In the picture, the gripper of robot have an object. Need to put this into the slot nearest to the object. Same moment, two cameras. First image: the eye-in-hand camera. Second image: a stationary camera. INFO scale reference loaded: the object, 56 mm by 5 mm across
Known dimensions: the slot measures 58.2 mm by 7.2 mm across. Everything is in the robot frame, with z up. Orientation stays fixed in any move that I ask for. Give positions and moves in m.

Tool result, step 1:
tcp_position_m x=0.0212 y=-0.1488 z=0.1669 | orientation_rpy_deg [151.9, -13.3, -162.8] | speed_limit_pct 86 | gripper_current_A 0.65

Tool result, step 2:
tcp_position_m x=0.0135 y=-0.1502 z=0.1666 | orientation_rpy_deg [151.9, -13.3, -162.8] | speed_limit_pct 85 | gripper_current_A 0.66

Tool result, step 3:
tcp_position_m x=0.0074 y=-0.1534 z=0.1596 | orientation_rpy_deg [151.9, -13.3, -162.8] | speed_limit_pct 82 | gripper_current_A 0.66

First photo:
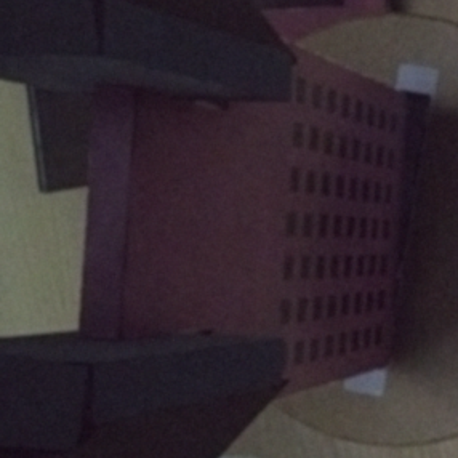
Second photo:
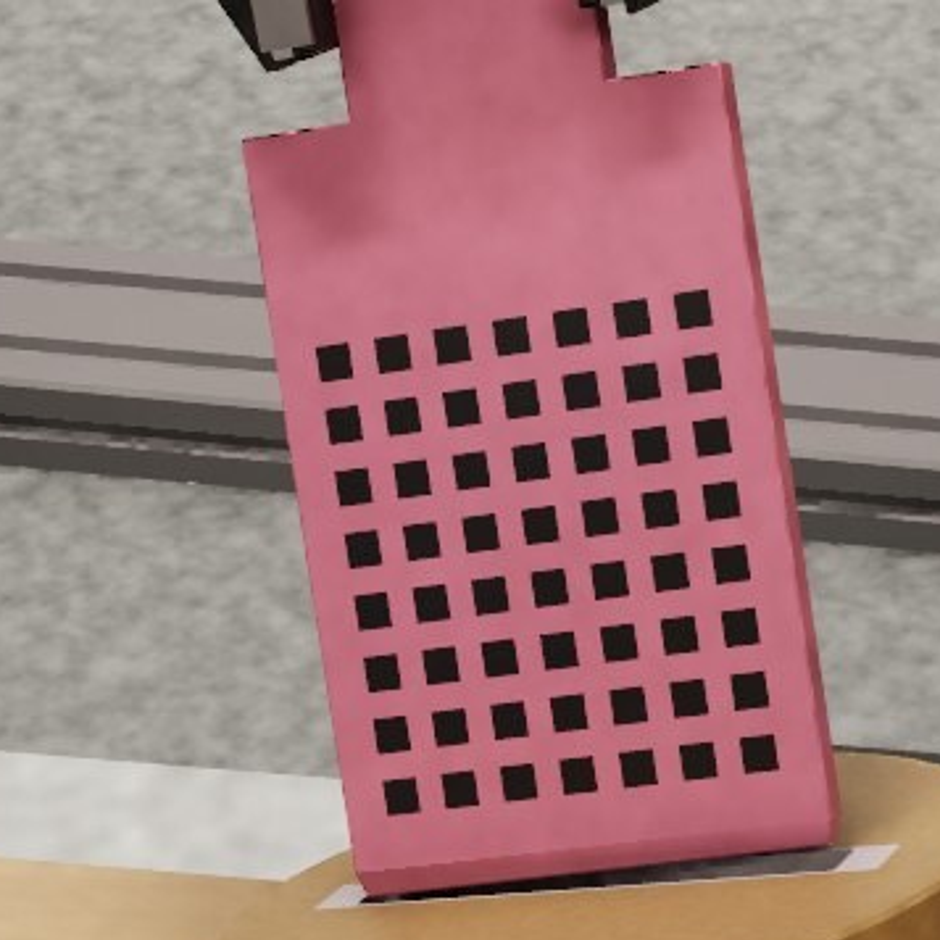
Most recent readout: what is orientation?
[151.9, -13.3, -162.8]
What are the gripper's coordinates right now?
x=0.0074 y=-0.1534 z=0.1596
